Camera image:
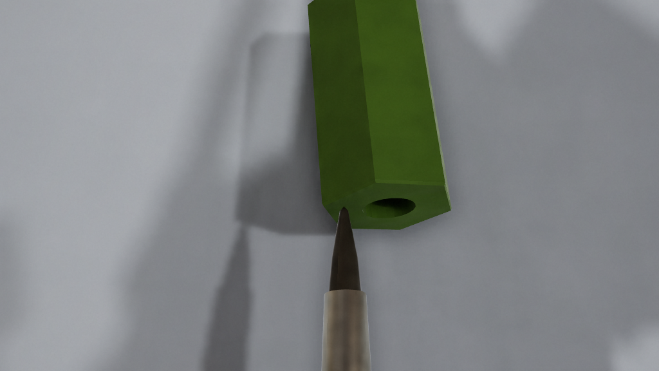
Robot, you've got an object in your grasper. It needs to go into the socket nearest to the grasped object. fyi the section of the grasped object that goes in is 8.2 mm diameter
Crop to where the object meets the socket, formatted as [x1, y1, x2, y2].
[220, 130, 450, 360]
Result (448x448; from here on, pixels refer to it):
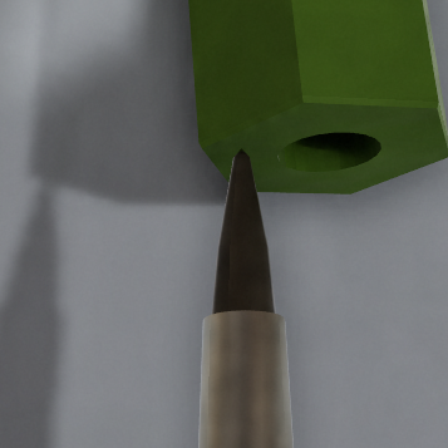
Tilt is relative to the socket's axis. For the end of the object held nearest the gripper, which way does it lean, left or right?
left
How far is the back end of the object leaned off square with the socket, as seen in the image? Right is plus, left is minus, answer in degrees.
-4°
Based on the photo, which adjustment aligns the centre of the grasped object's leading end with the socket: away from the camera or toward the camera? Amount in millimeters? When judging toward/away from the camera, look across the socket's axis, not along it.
Away, 6.6 mm
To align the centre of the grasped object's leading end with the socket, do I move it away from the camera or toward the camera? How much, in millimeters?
Away, 6.6 mm
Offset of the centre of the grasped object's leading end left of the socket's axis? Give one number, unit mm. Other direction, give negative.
8.6
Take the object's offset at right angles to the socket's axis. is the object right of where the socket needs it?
no
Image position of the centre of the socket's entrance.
[329, 152]
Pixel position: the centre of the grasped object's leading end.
[241, 148]
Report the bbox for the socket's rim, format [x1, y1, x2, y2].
[278, 132, 381, 171]
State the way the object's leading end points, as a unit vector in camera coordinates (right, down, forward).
[0.00, -0.92, 0.39]
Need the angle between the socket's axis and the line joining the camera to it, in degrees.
69°
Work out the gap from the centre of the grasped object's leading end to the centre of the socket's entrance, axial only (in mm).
1.2 mm
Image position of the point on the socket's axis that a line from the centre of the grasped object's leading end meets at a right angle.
[330, 163]
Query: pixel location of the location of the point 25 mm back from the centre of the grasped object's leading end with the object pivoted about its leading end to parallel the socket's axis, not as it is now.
[264, 410]
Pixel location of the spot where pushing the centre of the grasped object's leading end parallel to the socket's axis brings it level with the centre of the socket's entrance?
[240, 136]
